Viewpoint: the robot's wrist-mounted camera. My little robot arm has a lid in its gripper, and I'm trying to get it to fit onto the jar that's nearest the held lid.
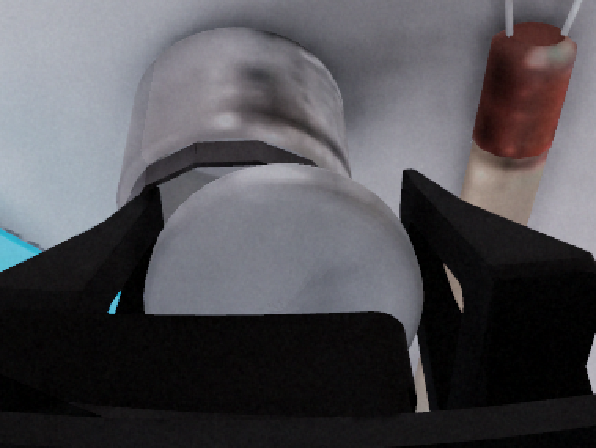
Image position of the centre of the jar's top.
(234, 241)
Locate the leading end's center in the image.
(283, 287)
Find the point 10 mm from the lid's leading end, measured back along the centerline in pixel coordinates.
(284, 309)
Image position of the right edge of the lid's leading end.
(417, 285)
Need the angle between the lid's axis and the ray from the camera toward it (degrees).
29°
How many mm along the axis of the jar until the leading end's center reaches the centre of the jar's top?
17 mm
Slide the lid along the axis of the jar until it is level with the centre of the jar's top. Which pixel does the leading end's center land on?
(281, 233)
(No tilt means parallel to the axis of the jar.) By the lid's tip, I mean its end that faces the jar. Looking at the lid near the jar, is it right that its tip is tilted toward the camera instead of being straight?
No
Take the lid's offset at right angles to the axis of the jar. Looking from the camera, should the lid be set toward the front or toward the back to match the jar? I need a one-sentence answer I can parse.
It should be set toward the back.
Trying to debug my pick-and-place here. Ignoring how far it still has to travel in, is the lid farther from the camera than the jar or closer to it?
Closer
